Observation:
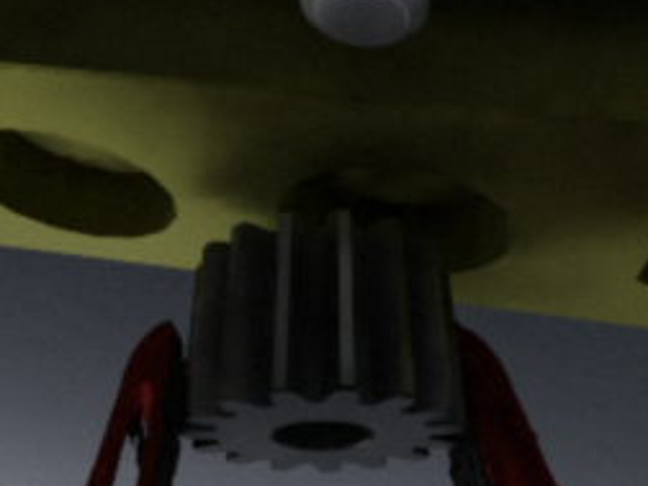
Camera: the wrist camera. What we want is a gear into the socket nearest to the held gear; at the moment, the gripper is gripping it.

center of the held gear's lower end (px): [322, 269]
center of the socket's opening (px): [394, 226]
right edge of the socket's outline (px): [514, 244]
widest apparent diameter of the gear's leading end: 248 px
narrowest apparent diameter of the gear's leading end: 110 px
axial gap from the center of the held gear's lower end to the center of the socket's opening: 11.0 mm
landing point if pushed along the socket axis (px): [331, 209]
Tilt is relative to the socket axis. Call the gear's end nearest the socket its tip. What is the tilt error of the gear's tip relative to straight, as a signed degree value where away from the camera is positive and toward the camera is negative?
+3.3°
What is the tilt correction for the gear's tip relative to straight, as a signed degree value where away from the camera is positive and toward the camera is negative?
-3.3°
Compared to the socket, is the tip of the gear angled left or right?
Left.
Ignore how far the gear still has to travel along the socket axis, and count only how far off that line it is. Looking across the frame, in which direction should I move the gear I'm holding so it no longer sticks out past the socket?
To the right.
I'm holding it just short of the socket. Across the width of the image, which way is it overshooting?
To the left.
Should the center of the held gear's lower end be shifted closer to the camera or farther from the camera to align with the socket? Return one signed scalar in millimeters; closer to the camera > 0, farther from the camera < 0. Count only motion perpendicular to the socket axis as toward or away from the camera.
-3.4
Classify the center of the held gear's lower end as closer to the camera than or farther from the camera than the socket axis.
closer
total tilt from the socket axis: 9.2 degrees
